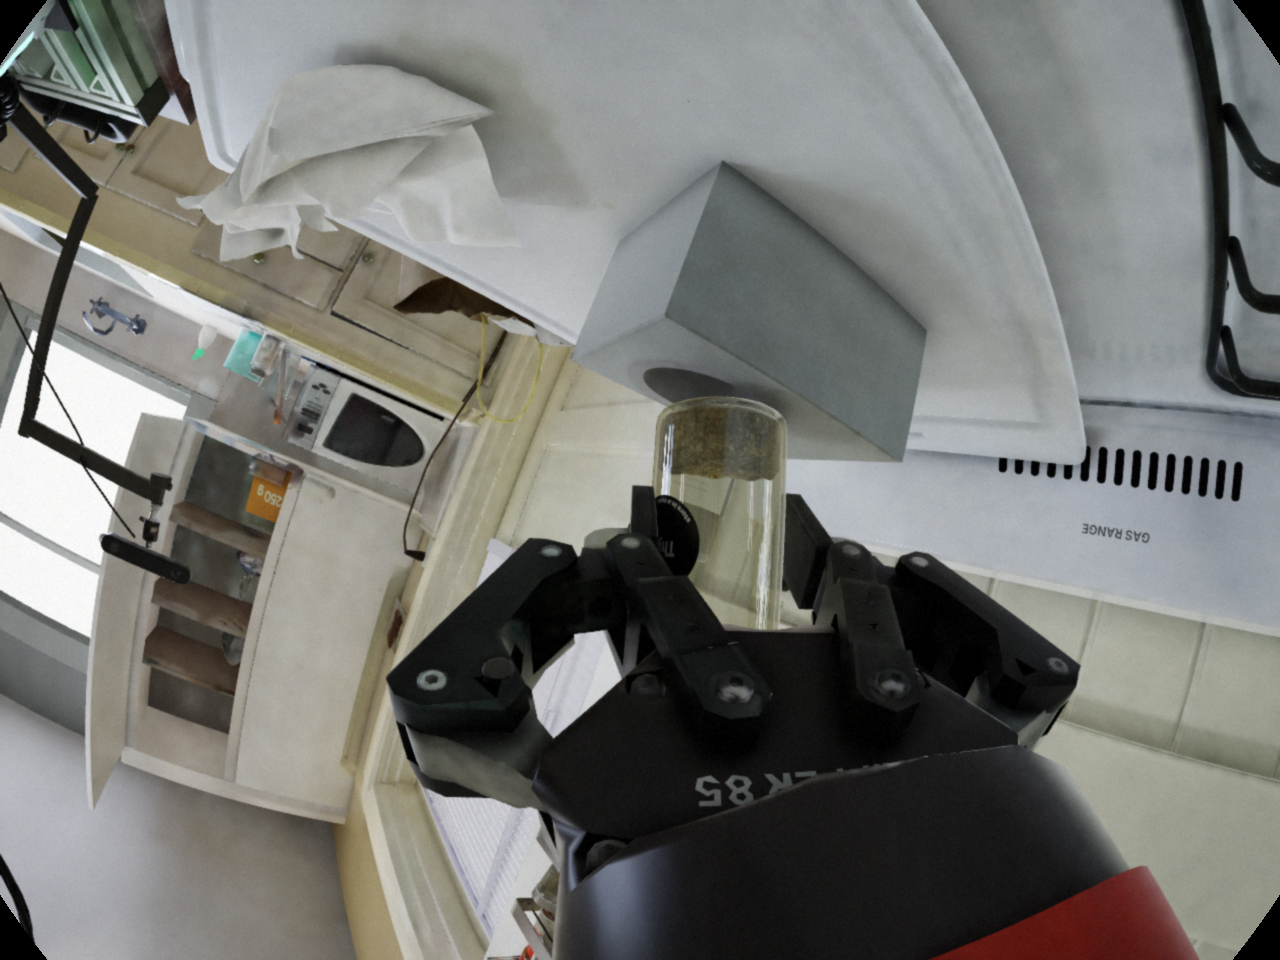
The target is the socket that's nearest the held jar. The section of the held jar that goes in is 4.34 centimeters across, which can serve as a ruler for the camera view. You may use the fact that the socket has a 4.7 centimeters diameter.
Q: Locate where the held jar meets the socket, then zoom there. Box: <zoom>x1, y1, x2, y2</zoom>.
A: <zoom>520, 190, 960, 630</zoom>
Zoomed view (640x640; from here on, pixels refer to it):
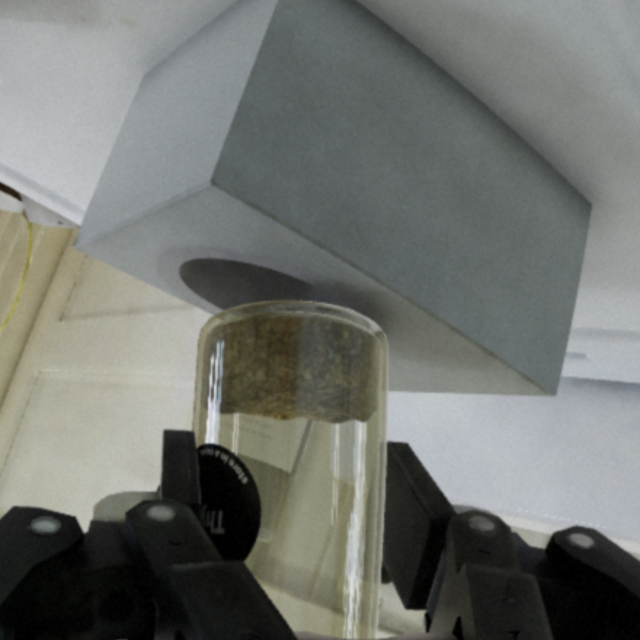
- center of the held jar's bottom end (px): (293, 324)
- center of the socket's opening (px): (269, 301)
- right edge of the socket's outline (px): (361, 332)
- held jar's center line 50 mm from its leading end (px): (283, 546)
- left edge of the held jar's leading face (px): (206, 319)
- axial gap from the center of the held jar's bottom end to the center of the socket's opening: 6 mm
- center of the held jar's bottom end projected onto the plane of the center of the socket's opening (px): (302, 299)
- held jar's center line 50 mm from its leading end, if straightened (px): (224, 534)

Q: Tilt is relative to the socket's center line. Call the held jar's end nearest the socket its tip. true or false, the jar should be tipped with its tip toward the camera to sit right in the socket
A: true

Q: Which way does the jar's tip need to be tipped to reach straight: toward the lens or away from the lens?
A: Toward the lens, by 2°.

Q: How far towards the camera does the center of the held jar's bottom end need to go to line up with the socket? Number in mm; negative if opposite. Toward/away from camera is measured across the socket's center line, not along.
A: -10

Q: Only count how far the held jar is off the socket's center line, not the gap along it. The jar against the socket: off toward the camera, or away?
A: toward the camera
